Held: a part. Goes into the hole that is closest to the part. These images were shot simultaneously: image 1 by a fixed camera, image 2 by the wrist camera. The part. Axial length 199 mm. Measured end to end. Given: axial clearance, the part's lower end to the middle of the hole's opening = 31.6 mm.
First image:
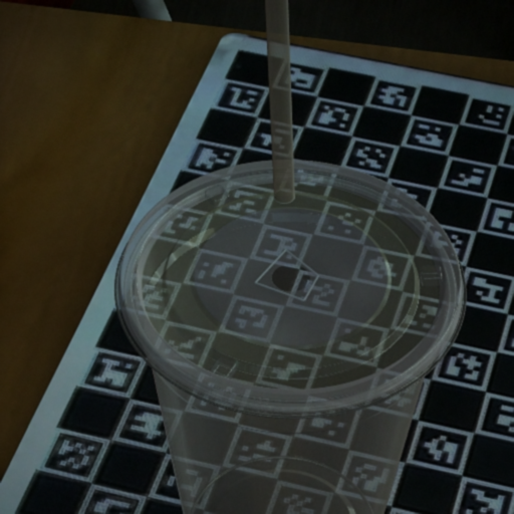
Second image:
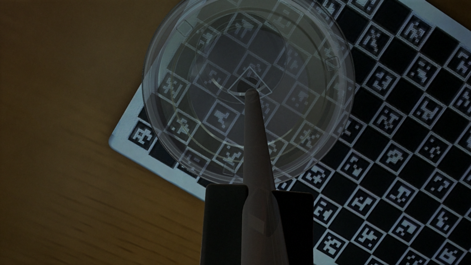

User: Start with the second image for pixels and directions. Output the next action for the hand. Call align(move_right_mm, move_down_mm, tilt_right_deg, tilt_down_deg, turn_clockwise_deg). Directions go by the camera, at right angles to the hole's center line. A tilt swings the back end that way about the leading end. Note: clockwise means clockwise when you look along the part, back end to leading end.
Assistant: align(0.3, 1.9, 1, 4, 0)
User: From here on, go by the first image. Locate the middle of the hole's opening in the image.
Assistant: (286, 274)
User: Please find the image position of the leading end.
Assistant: (284, 196)
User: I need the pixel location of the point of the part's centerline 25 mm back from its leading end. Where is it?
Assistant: (281, 130)
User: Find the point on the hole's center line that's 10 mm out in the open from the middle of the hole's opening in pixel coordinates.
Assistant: (287, 249)
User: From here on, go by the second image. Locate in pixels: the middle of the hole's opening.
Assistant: (251, 86)
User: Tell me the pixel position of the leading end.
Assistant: (252, 95)
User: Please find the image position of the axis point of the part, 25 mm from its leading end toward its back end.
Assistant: (252, 104)
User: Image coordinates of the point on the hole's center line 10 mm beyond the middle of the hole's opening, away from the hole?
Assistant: (251, 90)
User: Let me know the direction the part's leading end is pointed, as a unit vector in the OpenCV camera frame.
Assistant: [0.02, -0.19, 0.98]
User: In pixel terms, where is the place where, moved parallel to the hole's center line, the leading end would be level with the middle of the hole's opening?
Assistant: (250, 82)
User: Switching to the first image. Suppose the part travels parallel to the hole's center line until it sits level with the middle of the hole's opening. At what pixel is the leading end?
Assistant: (280, 275)
